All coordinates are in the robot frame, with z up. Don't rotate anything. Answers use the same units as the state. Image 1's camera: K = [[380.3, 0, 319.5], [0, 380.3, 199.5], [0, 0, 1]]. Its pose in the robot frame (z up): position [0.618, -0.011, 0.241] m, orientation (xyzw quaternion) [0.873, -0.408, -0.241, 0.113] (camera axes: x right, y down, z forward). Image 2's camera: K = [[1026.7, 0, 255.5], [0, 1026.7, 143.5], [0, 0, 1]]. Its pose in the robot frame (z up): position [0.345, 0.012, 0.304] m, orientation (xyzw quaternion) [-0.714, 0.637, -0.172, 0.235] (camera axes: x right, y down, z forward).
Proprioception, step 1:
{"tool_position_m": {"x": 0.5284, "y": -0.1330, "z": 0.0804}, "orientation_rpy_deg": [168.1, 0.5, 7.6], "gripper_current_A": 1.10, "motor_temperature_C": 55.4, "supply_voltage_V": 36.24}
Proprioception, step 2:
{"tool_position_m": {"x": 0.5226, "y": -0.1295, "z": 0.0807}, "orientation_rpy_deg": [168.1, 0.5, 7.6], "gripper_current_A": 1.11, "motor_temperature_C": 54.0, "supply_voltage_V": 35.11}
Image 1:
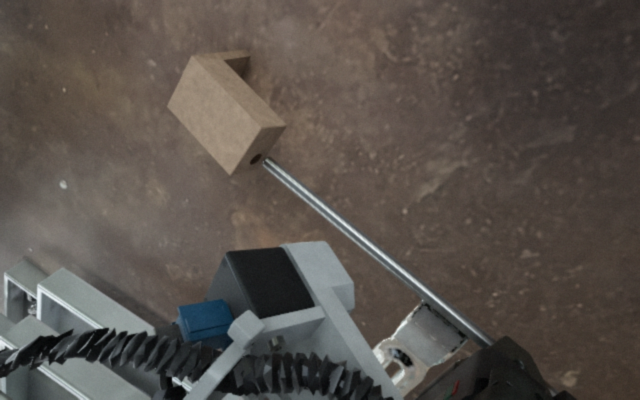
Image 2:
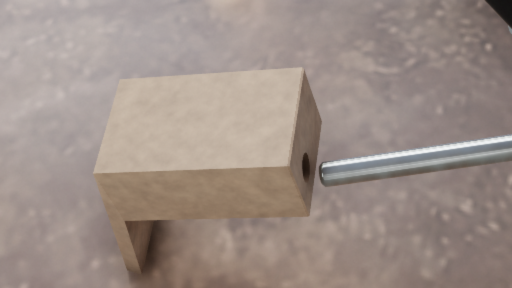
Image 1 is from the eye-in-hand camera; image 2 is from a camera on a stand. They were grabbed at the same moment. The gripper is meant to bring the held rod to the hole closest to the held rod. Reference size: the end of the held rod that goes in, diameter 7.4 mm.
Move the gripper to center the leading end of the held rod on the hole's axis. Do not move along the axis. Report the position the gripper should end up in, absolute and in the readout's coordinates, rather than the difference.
{"x": 0.5220, "y": -0.1284, "z": 0.0857}
